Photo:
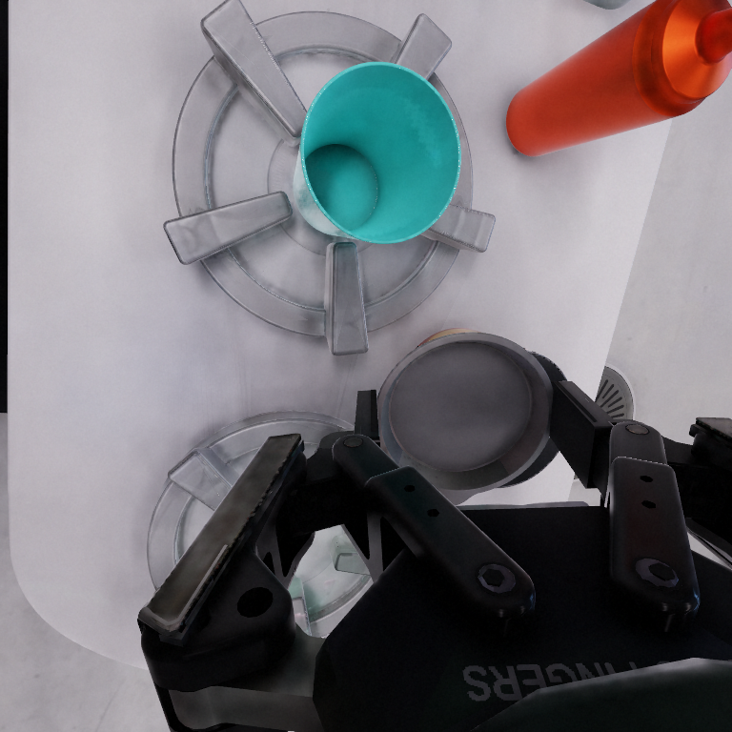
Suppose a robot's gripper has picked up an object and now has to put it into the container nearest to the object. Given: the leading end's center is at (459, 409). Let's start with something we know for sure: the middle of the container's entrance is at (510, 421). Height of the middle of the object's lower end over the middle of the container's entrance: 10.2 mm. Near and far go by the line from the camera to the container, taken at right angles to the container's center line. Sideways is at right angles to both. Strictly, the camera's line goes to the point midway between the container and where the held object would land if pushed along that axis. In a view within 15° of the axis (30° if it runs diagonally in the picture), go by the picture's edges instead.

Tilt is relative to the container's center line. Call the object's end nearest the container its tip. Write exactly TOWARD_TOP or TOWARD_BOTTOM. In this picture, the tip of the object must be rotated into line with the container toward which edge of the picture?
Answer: TOWARD_BOTTOM
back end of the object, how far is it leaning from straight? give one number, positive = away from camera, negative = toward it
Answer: -8°
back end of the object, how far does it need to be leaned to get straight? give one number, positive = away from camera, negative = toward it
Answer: +8°
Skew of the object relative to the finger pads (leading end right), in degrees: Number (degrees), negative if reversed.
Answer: -1
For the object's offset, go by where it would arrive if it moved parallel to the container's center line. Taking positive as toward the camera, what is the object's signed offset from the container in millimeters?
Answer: +31.3 mm
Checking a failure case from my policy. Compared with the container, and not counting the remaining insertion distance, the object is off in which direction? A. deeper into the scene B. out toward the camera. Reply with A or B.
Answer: B
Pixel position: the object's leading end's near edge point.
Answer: (401, 367)
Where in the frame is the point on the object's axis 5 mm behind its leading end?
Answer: (462, 414)
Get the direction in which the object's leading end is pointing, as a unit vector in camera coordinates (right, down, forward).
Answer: [-0.01, -0.35, 0.94]
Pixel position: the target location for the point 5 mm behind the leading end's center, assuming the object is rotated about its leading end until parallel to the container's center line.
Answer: (465, 413)
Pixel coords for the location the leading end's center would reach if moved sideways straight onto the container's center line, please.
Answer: (524, 430)
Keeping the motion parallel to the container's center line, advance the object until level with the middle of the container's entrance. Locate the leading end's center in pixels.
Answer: (447, 400)
